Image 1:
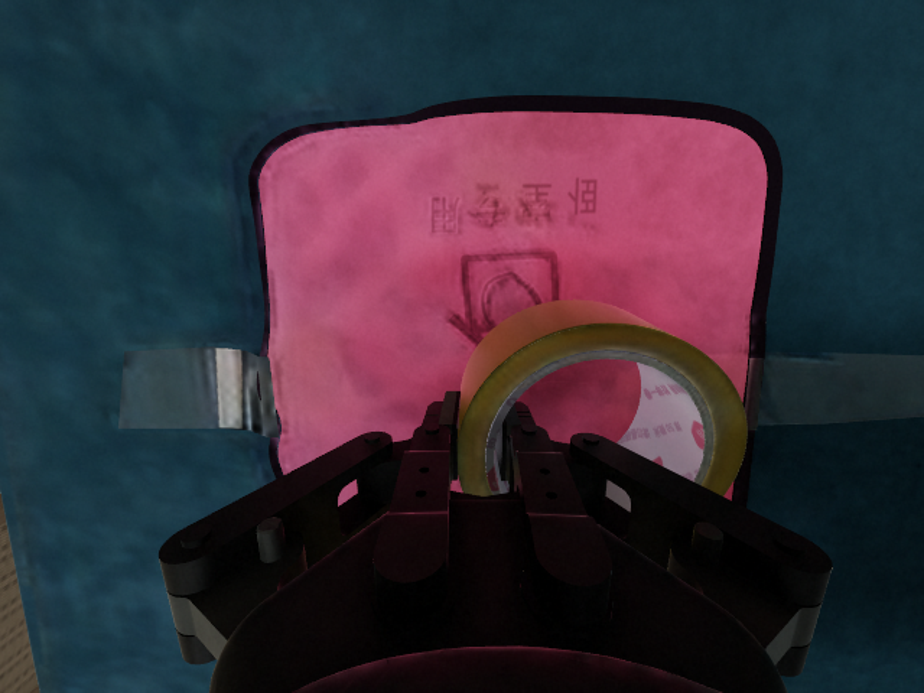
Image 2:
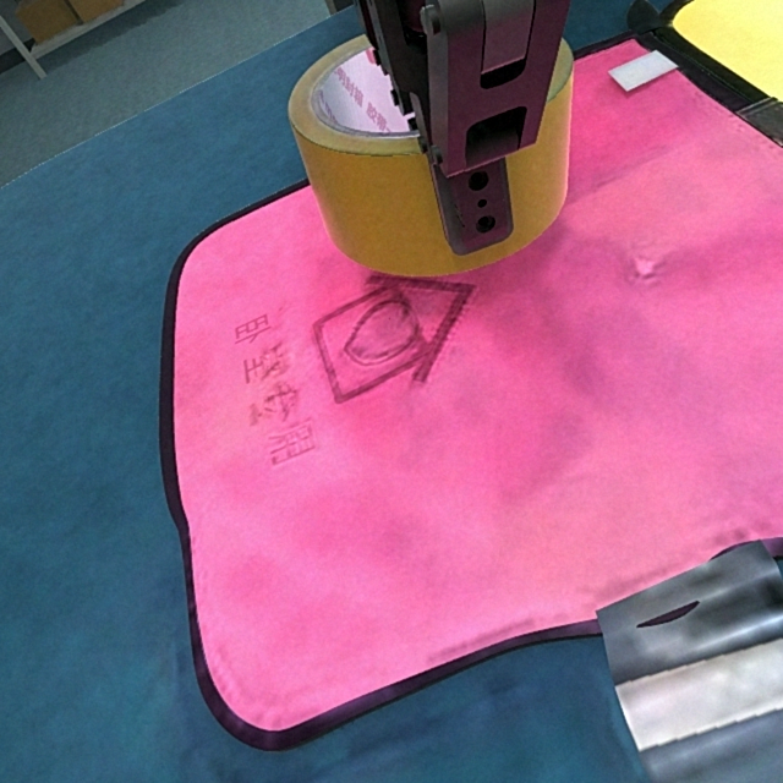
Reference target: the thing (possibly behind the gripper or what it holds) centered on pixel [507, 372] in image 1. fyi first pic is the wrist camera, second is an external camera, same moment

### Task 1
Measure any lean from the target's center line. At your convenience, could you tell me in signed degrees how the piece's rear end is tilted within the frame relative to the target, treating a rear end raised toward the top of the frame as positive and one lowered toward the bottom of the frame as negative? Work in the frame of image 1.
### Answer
-9°
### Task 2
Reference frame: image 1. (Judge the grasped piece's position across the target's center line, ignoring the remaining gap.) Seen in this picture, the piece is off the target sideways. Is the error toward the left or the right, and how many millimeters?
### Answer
Toward the right, 24.0 mm
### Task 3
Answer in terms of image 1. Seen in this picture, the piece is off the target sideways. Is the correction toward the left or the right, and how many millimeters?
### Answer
Toward the left, 24.0 mm
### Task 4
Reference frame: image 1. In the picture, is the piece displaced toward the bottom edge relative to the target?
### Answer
Yes
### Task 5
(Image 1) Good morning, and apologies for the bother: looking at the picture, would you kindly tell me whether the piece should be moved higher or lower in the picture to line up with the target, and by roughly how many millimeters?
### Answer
Higher, by 4.3 mm
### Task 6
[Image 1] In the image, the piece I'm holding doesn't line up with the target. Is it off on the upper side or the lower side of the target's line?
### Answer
lower
